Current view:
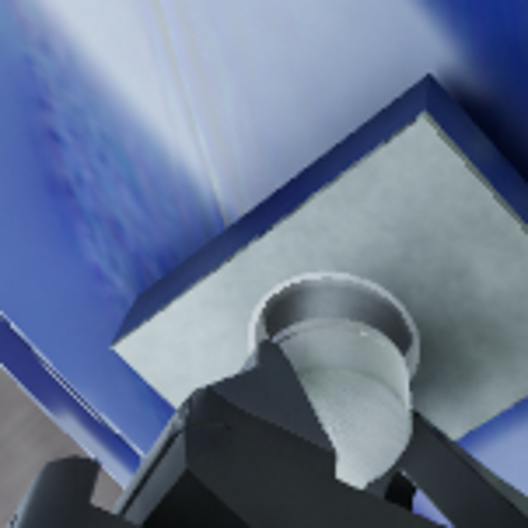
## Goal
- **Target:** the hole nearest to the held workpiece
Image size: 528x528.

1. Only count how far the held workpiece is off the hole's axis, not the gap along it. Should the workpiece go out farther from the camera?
No
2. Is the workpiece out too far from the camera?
Yes
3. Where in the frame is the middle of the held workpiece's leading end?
[330, 382]
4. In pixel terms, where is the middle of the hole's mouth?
[333, 346]
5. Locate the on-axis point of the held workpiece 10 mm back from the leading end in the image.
[330, 412]
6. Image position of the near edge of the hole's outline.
[347, 279]
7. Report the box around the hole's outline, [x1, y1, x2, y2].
[254, 277, 413, 408]
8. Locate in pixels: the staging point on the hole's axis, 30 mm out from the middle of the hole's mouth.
[311, 441]
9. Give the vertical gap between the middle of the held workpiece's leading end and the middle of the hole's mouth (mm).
3.0
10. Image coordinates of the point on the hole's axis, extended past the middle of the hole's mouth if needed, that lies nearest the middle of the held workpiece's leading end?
[331, 354]
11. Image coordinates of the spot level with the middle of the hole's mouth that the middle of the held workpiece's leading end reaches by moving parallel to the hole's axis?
[332, 374]
